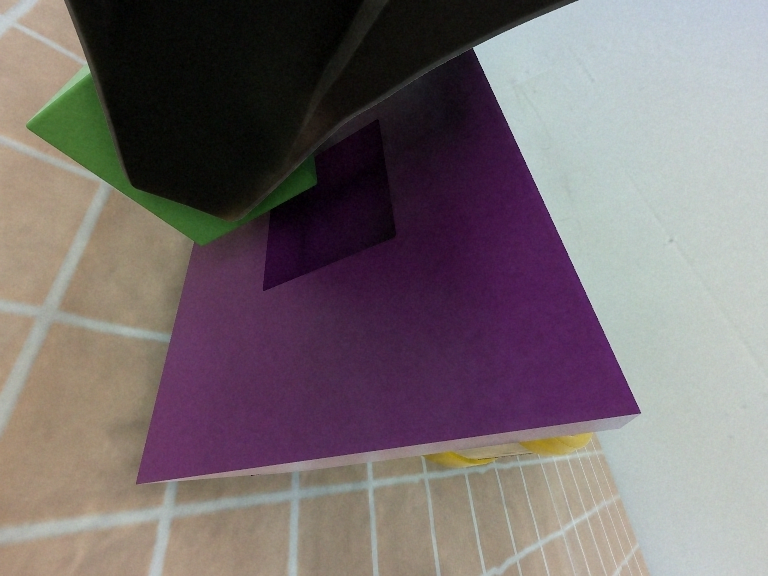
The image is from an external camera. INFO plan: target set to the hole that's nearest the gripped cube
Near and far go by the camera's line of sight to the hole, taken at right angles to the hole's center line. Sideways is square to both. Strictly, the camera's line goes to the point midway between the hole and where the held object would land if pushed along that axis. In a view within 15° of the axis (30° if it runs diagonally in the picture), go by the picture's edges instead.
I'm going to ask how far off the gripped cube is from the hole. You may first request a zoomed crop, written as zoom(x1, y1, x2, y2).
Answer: zoom(130, 50, 450, 370)
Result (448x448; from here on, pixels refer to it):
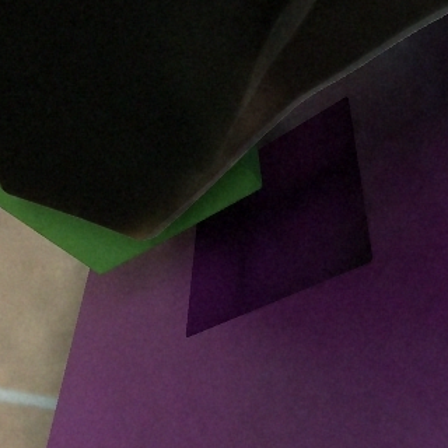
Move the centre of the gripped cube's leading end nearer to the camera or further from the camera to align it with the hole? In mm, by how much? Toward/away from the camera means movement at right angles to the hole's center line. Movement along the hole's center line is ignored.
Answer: Nearer, 19.9 mm
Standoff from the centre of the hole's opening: 6.3 mm
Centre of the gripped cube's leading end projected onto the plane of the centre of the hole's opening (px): (207, 197)
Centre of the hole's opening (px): (268, 214)
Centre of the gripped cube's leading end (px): (182, 176)
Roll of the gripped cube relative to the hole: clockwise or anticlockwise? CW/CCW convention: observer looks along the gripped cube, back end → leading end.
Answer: Anticlockwise
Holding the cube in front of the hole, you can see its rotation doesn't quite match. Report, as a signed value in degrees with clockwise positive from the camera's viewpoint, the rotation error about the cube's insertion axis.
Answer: -9 degrees
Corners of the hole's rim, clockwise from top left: (200, 184), (348, 91), (372, 260), (184, 343)
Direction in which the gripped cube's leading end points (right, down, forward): [0.42, 0.49, 0.77]
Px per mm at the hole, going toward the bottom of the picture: 5.9
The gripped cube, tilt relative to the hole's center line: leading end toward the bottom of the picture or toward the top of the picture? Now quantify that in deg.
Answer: Down, 8°
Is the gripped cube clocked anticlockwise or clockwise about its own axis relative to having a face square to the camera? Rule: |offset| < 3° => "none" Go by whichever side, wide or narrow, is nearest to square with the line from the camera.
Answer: Clockwise
